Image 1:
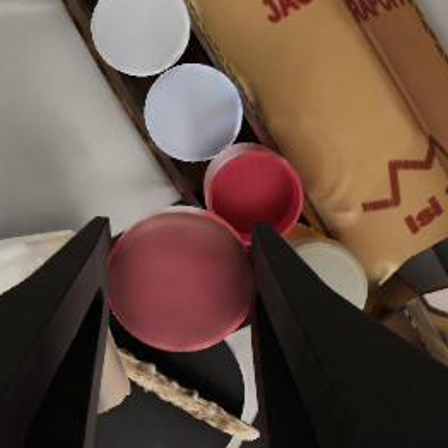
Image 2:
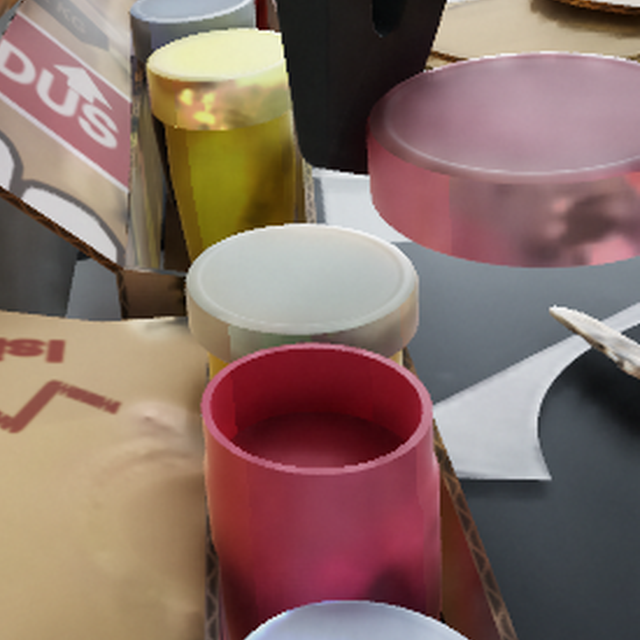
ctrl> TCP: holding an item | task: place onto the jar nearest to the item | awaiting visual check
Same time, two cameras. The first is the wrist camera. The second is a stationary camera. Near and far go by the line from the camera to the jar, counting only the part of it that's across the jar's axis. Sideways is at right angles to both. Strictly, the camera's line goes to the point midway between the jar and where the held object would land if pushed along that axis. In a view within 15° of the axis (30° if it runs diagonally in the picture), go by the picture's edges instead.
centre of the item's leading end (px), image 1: [180, 273]
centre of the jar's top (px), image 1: [256, 199]
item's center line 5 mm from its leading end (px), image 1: [180, 279]
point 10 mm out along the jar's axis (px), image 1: [260, 206]
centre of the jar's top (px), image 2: [313, 403]
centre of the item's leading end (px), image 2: [531, 189]
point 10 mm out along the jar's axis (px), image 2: [307, 329]
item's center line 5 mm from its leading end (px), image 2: [531, 145]
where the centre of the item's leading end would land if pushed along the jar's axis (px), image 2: [529, 395]
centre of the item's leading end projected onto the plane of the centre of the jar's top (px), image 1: [182, 245]
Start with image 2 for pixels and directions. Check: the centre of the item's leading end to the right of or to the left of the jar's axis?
right
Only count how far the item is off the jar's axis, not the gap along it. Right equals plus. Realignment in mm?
-22 mm
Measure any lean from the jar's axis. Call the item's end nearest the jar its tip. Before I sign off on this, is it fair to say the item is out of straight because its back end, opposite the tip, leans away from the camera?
No
